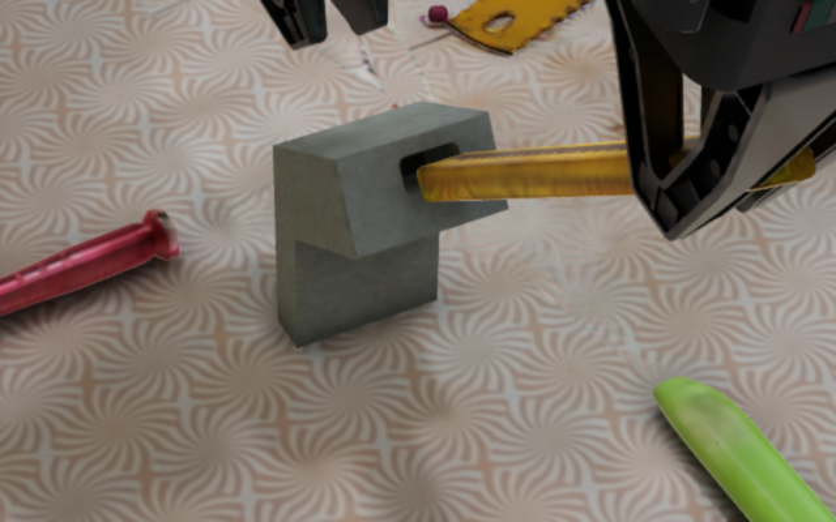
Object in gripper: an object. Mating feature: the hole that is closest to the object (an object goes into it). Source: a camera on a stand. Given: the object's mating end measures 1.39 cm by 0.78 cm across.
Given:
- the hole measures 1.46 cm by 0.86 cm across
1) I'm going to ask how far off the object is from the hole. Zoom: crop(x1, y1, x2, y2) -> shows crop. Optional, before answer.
crop(340, 60, 540, 260)
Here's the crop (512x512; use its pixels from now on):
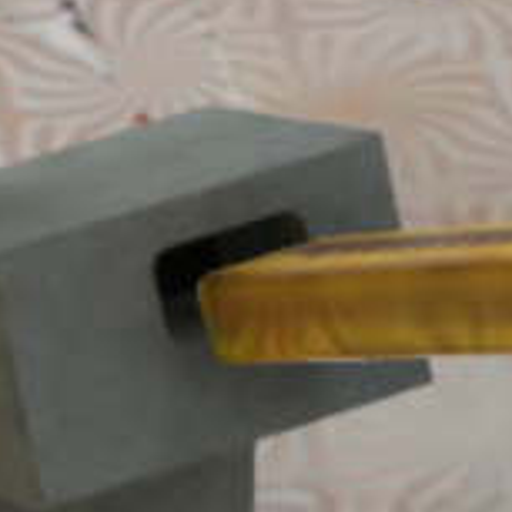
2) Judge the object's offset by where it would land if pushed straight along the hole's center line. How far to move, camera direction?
2.3 mm toward the camera.
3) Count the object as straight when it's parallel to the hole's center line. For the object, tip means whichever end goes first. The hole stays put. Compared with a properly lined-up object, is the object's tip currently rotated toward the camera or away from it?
The tip is rotated 3° away from the camera.
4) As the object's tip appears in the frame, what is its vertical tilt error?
Tip tilted down
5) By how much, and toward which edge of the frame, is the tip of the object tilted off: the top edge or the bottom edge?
7° toward the bottom edge
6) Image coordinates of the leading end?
(272, 300)
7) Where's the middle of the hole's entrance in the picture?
(236, 278)
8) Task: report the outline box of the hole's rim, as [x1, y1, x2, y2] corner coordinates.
[149, 206, 321, 350]
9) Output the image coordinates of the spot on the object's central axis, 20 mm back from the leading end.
(375, 295)
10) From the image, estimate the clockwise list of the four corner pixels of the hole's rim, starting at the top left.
(149, 253), (301, 206), (321, 302), (170, 350)
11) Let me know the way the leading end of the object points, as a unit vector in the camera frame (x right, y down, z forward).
[-0.41, -0.01, 0.91]
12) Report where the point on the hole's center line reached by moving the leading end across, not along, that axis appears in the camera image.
(251, 281)
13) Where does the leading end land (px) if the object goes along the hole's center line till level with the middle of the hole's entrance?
(256, 297)
